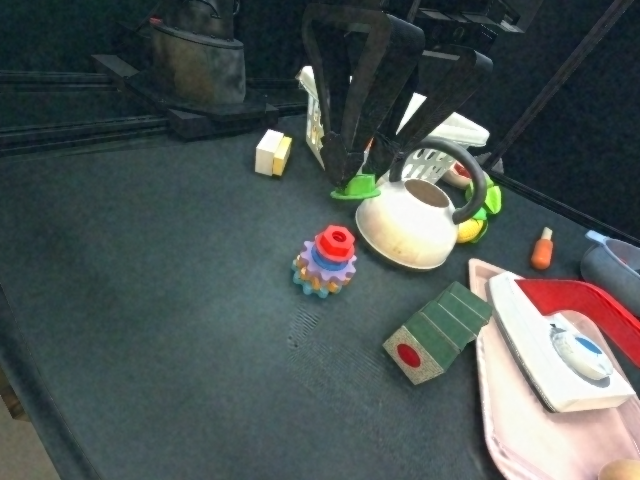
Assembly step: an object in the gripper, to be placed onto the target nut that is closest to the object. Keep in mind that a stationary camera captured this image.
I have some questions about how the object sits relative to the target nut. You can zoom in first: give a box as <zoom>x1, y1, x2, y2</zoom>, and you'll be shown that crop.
<zoom>310, 150, 420, 260</zoom>
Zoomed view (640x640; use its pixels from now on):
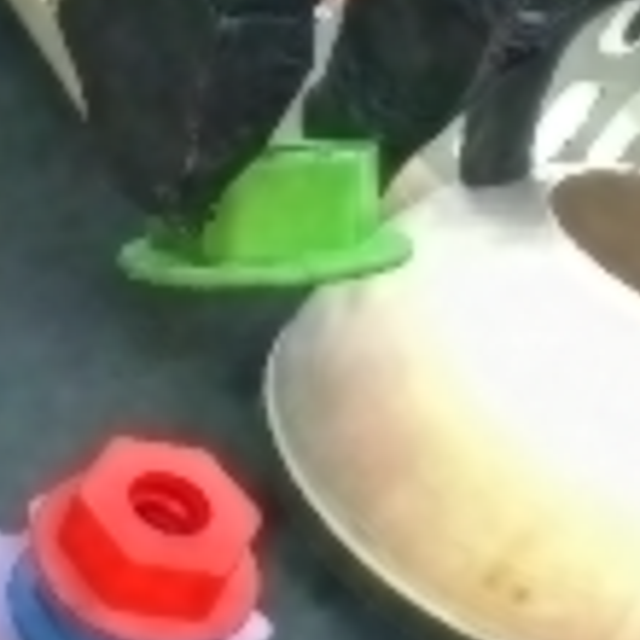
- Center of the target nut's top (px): [171, 500]
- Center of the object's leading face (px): [263, 263]
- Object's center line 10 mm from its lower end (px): [263, 177]
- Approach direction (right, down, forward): [-0.25, 0.68, 0.69]
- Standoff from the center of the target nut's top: 39 mm
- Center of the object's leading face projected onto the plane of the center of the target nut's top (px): [164, 492]
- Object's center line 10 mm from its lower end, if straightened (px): [295, 191]
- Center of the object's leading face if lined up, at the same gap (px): [272, 272]
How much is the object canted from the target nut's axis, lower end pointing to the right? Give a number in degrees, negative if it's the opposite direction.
24.0
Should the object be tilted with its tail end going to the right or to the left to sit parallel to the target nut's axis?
Right
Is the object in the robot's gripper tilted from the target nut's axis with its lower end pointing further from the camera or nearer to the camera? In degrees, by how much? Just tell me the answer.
Nearer, 19.1 deg
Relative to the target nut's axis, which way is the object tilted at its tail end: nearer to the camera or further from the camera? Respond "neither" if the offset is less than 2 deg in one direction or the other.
Further
